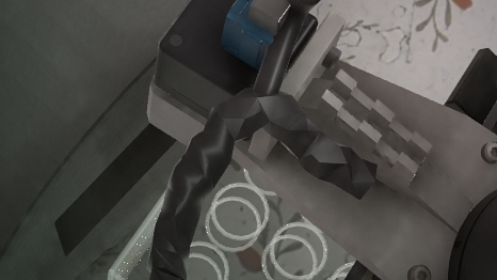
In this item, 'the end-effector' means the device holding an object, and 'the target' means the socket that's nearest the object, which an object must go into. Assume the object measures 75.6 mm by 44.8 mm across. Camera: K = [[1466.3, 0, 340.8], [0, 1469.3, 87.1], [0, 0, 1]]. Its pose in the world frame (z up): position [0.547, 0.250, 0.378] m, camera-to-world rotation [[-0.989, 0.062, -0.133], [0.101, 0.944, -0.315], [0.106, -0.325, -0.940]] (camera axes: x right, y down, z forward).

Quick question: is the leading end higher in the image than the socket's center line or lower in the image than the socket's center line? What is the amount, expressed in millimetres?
lower, 3.0 mm

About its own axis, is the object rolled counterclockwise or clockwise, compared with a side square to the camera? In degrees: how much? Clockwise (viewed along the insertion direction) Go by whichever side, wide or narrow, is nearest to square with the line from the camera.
clockwise, 13°

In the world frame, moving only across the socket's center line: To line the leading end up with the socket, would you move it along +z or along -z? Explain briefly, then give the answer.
Move down in the image ≈ -3.0 mm, along [0.71, 0.68, -0.20]
Move farther from the camera ≈ -13.5 mm, along [-0.14, -0.14, -0.98]
z: -3.0 × -0.2 + -13.5 × -0.98 = 13.8 mm
Final answer: +z

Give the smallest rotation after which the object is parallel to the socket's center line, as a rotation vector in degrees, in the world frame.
[3, 3, -8]

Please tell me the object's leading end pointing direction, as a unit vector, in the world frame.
[0.78, -0.62, 0.08]

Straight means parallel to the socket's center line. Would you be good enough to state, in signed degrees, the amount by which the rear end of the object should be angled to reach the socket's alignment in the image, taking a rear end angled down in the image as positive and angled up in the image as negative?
+7°

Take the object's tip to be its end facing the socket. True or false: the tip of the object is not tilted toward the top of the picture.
True

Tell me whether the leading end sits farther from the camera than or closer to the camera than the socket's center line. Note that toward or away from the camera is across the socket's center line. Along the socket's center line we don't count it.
farther

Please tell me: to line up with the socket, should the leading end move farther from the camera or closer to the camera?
closer

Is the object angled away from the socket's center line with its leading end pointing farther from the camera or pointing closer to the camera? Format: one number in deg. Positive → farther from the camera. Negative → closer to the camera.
-6
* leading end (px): (174, 185)
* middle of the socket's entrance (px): (147, 149)
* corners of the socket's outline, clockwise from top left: (233, 36), (228, 86), (65, 257), (54, 222)
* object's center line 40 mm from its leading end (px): (279, 256)
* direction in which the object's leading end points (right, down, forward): [-0.83, -0.56, 0.01]
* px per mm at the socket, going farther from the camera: 0.7
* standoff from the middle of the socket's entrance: 11.5 mm
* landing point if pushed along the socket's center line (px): (147, 162)
